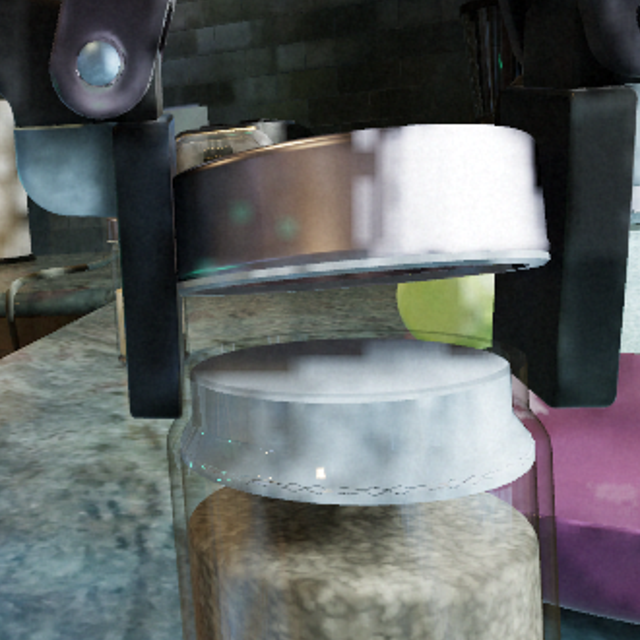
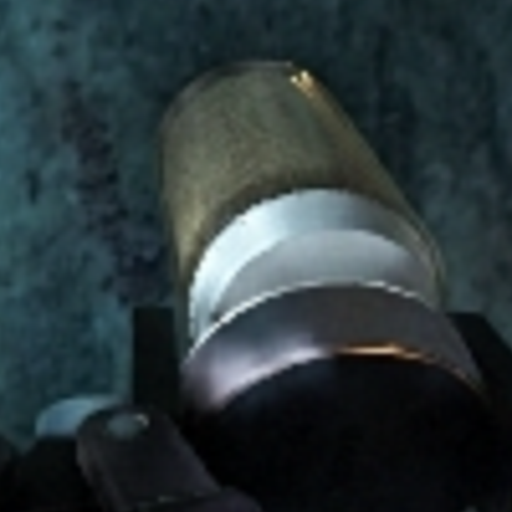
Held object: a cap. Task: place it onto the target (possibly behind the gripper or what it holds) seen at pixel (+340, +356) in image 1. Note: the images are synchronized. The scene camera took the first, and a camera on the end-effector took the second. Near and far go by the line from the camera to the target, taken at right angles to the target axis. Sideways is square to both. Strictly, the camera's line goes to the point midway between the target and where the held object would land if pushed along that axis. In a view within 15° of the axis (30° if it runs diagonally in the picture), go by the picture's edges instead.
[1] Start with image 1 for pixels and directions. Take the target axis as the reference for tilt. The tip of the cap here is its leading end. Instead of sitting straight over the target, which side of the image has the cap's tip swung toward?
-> Right

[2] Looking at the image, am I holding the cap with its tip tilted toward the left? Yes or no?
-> No

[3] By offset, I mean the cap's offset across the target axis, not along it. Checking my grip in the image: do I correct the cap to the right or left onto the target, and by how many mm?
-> Left, 1 mm

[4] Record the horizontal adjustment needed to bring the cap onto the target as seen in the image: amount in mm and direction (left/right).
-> 1 mm left

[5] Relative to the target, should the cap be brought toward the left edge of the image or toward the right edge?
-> It should be brought toward the left edge.

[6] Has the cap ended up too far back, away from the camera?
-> Yes

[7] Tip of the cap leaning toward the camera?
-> Yes
